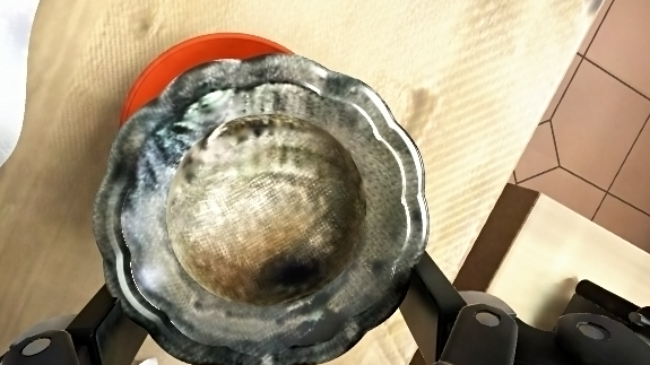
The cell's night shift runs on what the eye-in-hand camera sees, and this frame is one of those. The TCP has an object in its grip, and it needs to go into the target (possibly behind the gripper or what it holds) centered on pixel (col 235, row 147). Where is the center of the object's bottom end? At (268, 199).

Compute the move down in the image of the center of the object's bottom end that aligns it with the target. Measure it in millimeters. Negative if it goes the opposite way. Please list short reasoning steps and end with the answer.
Leading end at (268, 199), target at (235, 147)
Gap along the axis ≈ 0.7 mm
Pushed straight in, it lands at (268, 198)
Its miss has a component of 52.4 px down in the image
Scale that way ≈ 2.85 px/mm
Offset = 52.4 / 2.85 = 18.4 mm
So: -18.4
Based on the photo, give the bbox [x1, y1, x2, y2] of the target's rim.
[124, 38, 338, 246]
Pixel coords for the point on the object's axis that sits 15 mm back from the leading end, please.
(269, 210)
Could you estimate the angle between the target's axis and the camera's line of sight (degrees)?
7
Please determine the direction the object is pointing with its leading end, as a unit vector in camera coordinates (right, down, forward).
[-0.14, -0.14, 0.98]
